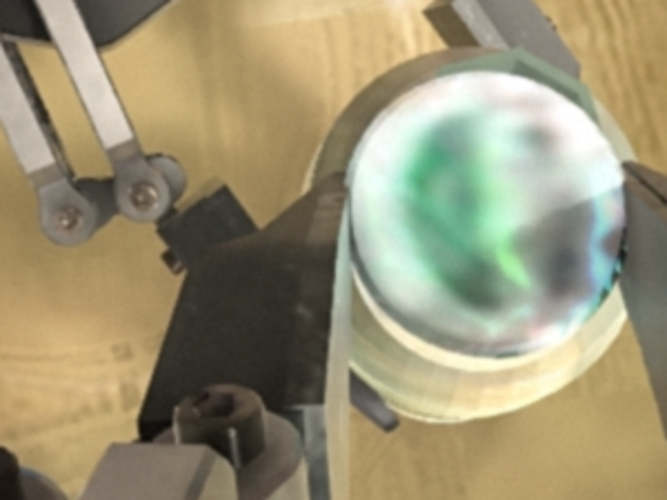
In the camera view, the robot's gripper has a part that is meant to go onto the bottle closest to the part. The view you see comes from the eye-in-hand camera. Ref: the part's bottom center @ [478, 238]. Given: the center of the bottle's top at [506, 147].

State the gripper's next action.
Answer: Tilt the part's top 3° toward the bottom of the picture, pivoting on its bottom. Move the part 3.8 mm right and 11.7 mm toward the top of the picture. Then guide it straight on.
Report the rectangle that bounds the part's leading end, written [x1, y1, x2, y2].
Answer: [348, 112, 609, 371]
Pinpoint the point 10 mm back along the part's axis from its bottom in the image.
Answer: [485, 219]
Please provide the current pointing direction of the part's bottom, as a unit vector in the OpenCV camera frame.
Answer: [0.00, 0.21, 0.98]
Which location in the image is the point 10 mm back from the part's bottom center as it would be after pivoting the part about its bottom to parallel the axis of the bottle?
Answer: [487, 224]
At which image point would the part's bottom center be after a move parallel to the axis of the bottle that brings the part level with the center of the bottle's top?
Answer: [475, 243]
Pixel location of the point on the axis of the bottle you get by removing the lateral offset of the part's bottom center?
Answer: [510, 139]
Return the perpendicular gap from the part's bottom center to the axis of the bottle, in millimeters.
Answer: 12.3
